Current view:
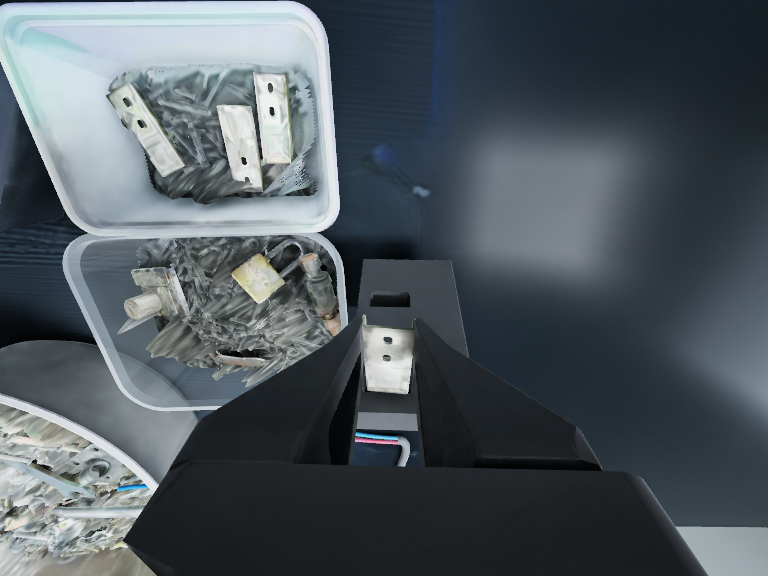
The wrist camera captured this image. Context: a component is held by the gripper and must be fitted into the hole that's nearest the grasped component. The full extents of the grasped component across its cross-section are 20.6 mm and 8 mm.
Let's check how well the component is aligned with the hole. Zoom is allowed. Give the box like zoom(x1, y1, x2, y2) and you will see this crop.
zoom(290, 270, 460, 440)
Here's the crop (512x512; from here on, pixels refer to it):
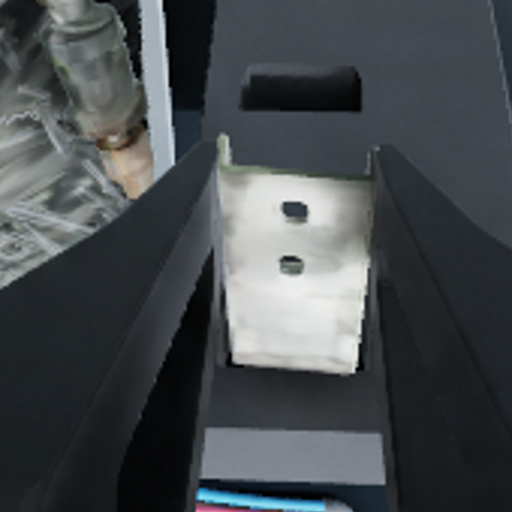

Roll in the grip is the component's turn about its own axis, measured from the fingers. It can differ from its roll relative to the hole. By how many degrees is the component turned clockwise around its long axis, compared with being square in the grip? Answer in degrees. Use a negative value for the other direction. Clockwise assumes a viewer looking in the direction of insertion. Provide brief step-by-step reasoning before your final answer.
Across its leading end, its midline runs from x=235, y=342 to x=356, y=353
Square in the fingers, that would run from x=234, y=346 to x=356, y=348
So it's rolled about 4° clockwise
Answer: 4

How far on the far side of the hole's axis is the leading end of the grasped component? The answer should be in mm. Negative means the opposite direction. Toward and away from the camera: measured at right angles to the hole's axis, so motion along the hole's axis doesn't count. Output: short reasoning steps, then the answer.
Leading end at x=295, y=347, hole at x=294, y=330
Gap along the axis ≈ 2.8 mm
Pushed straight in, it lands at x=295, y=355
Its miss has a component of 24.8 px toward the camera
Scale that way ≈ 5.38 px/mm
Offset = 24.8 / 5.38 = 4.6 mm
Answer: -4.6

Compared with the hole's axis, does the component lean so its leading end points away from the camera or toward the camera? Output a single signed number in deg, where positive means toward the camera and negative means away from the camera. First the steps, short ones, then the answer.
Leading end at x=295, y=347
50 mm back along its center line: x=297, y=173
If it were straight, that would be at x=296, y=165
The difference has a component of 7.9 px toward the camera
At about 6.15 px/mm, that's 7.9 / 6.15 = 1.3 mm
Its tail end leans asin(1.3 / 50) = 1° that way, so its leading end points away from the camera
Answer: -1

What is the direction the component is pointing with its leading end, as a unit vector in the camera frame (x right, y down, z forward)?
[0.00, 0.68, 0.73]

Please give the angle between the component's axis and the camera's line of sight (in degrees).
25°

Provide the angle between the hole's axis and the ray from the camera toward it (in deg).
28°

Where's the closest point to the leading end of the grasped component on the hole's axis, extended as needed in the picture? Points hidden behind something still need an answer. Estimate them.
x=294, y=322
